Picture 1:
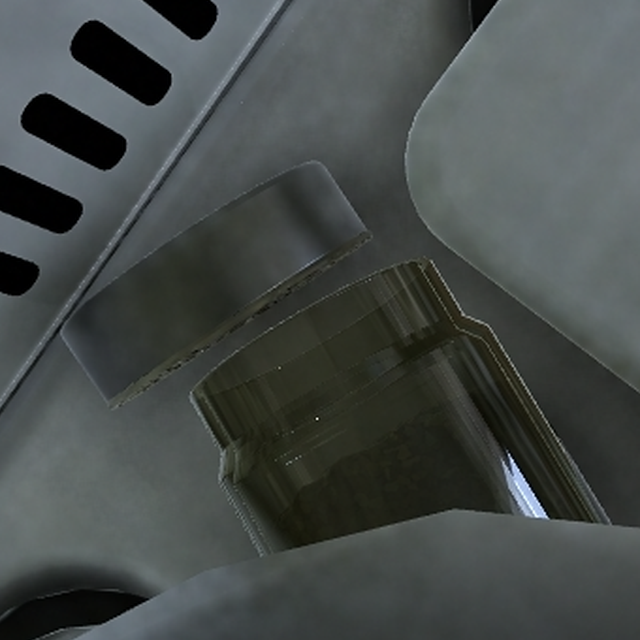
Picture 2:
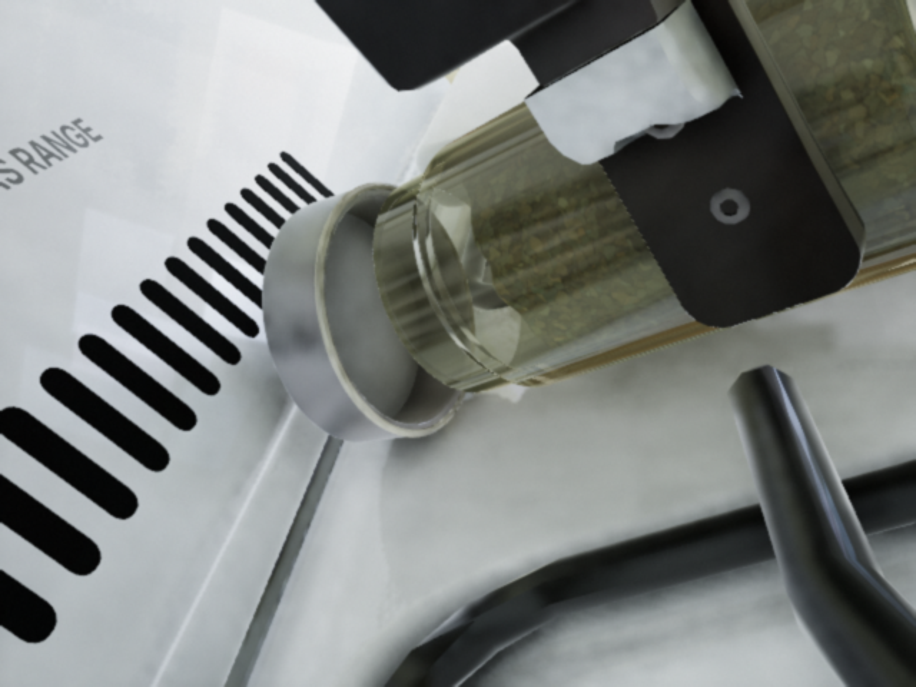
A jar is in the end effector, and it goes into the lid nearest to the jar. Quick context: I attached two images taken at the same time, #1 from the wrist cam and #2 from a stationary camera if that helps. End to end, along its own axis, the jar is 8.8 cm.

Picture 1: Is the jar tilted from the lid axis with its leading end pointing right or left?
right
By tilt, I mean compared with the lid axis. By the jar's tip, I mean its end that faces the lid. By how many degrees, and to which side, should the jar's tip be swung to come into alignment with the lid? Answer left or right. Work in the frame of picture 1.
4 degrees, left
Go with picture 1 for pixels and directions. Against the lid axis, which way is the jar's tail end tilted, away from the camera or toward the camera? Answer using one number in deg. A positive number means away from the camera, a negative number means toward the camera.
-9
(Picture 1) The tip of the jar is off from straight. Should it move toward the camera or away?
toward
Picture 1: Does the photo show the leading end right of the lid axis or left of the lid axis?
right
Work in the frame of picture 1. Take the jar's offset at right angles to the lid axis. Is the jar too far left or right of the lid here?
right
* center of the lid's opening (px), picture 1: (241, 322)
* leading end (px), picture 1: (310, 328)
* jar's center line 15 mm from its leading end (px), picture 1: (362, 417)
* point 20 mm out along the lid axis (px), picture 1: (318, 435)
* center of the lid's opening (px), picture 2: (405, 308)
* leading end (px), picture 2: (454, 285)
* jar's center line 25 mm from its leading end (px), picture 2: (566, 236)
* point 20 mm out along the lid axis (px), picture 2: (501, 286)
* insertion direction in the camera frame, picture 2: [-0.83, 0.16, 0.53]
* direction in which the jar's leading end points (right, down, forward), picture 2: [-0.73, 0.28, 0.62]
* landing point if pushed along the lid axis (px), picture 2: (425, 291)
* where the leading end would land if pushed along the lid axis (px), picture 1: (285, 292)
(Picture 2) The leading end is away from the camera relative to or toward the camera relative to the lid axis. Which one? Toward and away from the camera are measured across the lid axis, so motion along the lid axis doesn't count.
away
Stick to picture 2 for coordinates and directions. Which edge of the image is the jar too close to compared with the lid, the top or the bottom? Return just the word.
top
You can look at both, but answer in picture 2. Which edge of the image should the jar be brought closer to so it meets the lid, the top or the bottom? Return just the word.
bottom
